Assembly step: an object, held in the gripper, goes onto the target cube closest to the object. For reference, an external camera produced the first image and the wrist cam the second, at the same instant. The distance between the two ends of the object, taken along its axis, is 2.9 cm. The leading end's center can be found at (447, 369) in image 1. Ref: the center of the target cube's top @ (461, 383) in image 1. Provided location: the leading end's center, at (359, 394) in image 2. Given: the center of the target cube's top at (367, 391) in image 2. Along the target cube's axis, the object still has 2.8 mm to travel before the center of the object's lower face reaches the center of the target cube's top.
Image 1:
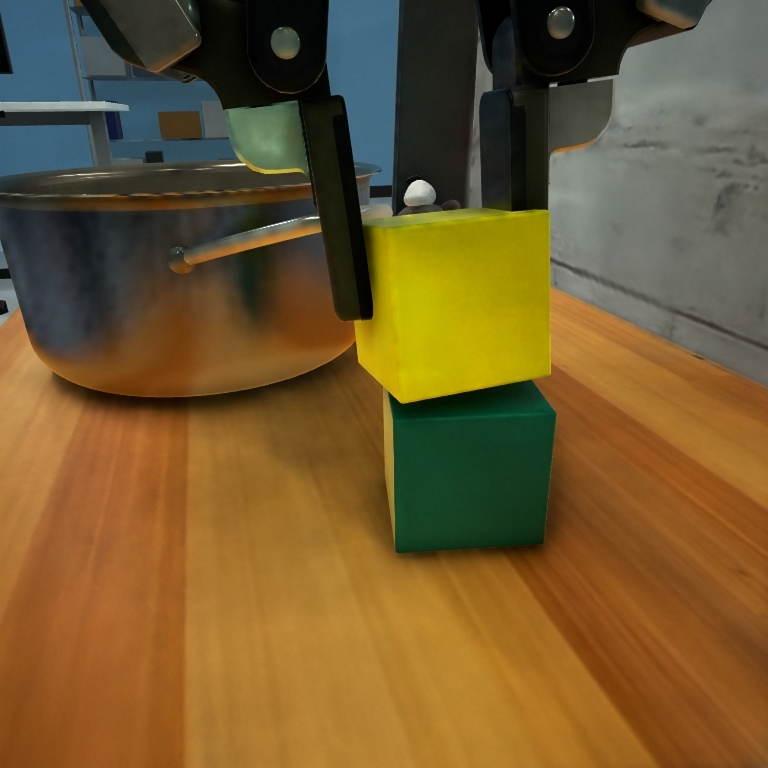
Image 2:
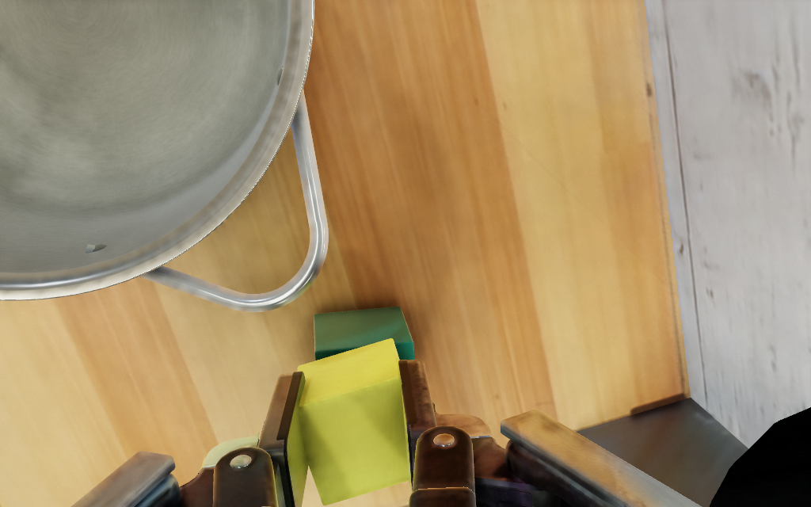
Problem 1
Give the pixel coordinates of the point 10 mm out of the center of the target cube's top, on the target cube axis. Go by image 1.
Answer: (462, 335)
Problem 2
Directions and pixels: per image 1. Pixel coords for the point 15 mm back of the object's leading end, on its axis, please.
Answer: (443, 293)
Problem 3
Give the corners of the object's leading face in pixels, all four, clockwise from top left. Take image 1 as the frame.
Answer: (357, 363), (483, 342), (552, 376), (400, 405)
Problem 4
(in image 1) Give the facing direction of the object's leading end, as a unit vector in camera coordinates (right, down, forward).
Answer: [0.09, 0.95, 0.31]
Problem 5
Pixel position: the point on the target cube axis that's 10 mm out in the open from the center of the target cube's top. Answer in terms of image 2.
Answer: (370, 408)
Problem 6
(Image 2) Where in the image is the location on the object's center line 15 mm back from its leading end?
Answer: (359, 417)
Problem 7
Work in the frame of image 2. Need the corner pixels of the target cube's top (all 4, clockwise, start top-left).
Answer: (314, 351), (414, 341), (417, 428), (321, 439)
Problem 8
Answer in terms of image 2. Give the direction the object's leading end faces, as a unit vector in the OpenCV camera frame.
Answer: [-0.08, -0.22, 0.97]
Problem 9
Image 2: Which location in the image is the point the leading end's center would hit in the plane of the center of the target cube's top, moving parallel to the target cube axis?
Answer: (358, 390)
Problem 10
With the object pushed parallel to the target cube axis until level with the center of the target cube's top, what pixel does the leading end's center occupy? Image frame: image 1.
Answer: (447, 382)
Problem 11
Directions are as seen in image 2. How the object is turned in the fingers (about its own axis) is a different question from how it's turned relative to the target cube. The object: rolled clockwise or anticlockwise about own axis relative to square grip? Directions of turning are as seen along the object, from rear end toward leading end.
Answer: anticlockwise
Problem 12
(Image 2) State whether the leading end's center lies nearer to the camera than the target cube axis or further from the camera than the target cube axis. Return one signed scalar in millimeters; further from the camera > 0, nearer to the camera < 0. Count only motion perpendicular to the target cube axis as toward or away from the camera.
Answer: -0.9
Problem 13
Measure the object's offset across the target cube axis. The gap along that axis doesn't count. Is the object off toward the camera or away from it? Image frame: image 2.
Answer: toward
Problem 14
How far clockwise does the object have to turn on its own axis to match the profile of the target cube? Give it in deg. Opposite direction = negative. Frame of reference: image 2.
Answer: 13.2
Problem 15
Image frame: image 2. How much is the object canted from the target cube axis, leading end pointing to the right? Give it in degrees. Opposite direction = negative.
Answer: 3.0
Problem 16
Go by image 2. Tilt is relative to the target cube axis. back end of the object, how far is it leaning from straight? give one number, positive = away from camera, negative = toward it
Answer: -5.6°
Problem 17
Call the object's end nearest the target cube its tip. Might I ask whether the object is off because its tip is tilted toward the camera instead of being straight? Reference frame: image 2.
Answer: No
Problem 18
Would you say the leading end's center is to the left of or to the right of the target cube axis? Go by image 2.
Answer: left
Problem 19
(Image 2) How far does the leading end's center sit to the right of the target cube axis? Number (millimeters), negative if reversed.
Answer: -2.6
